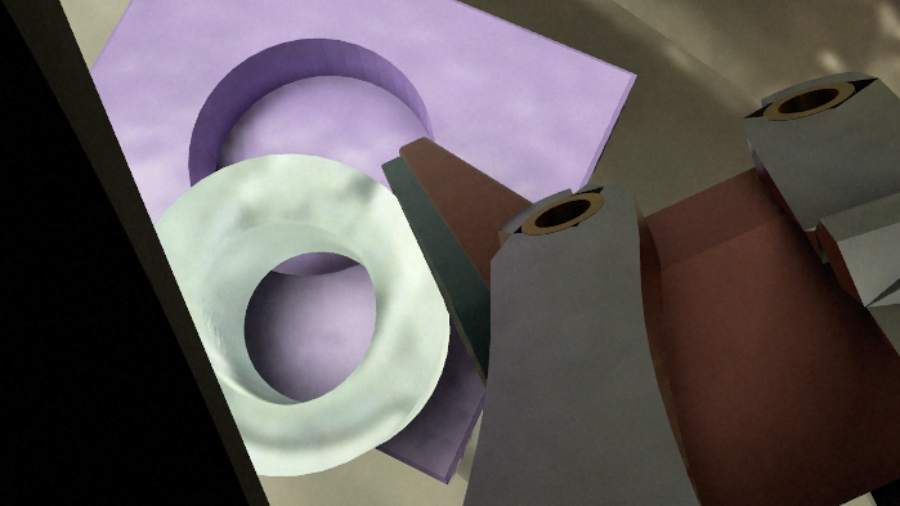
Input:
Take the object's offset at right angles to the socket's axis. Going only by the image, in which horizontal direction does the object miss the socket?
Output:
Rightward
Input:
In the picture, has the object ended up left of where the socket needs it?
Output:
No
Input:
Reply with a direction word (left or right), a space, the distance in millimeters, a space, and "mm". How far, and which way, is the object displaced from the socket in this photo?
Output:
right 3.7 mm
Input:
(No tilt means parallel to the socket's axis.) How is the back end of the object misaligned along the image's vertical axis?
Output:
Tilted down
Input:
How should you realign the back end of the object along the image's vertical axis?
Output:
Tilt it up
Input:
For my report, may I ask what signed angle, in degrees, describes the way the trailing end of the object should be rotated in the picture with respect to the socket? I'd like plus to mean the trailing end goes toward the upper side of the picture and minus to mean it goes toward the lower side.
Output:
+4°
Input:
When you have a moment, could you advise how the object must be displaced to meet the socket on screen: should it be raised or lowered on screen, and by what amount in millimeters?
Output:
Raised, 30.1 mm
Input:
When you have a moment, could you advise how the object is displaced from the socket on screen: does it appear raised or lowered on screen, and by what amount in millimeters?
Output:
Lowered, 30.1 mm
